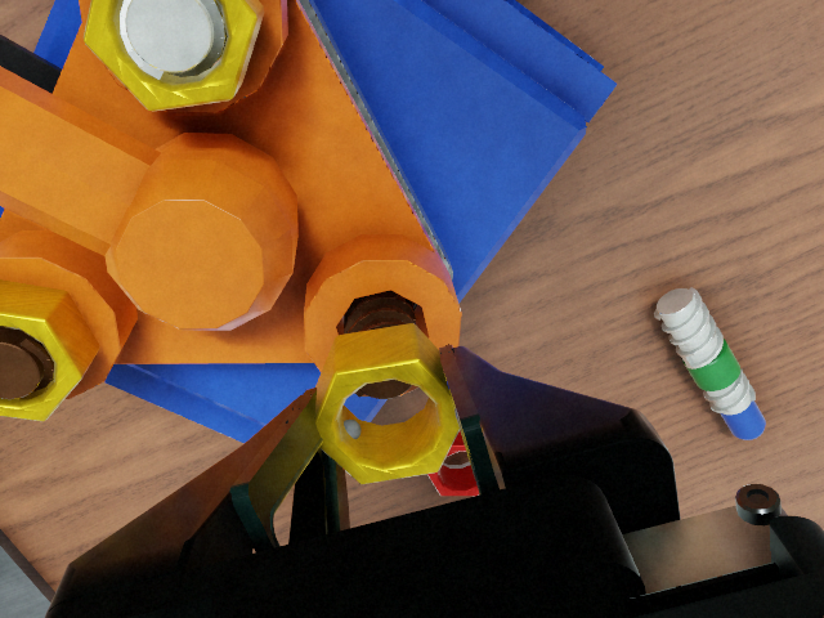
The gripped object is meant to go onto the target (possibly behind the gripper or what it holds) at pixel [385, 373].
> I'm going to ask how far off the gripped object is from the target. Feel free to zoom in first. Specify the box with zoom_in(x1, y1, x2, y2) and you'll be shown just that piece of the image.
zoom_in(260, 240, 490, 470)
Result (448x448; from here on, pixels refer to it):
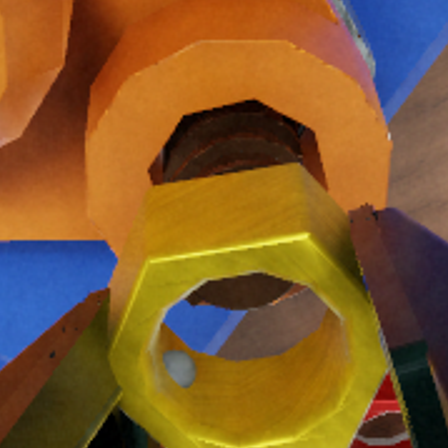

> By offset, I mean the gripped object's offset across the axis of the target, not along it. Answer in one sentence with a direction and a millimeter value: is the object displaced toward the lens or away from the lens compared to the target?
It is displaced 5 mm toward the lens.

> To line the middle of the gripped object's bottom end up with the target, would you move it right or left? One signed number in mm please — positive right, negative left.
0

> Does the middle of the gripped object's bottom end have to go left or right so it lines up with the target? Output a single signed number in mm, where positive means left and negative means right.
0

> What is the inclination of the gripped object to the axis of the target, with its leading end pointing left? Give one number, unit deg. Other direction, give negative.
-1
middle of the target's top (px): (243, 259)
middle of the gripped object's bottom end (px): (244, 281)
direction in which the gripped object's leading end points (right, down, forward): [-0.07, -0.45, 0.89]
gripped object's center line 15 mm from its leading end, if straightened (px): (251, 358)
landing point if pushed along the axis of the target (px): (239, 224)
